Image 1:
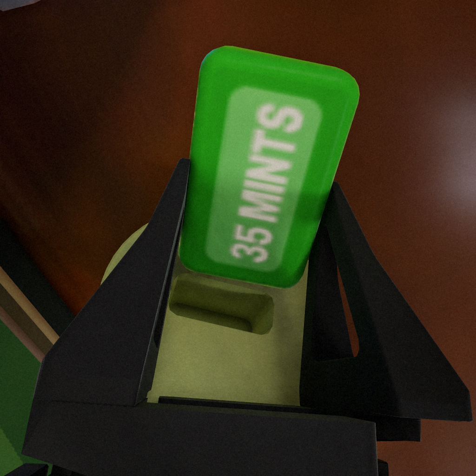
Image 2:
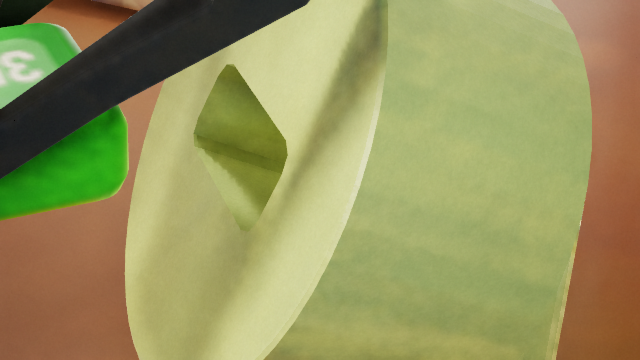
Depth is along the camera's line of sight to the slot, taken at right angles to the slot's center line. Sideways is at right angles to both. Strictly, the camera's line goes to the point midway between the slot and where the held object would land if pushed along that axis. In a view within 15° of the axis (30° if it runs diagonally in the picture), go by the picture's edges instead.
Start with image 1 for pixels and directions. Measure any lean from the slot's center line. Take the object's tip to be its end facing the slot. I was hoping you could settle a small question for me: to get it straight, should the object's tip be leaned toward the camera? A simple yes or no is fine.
No
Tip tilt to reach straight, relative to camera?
23° away from the camera.
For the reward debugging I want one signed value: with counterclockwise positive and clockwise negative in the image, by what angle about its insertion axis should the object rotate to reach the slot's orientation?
3°
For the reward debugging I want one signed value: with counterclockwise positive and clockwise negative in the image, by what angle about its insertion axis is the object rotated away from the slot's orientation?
-3°
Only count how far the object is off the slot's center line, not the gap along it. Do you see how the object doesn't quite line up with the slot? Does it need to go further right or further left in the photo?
It needs to go further right.
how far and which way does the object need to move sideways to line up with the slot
1.5 mm right
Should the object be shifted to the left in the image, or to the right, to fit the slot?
It should be shifted to the right.
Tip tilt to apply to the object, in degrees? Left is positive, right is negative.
+15°
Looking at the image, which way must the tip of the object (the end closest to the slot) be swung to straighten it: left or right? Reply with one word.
left
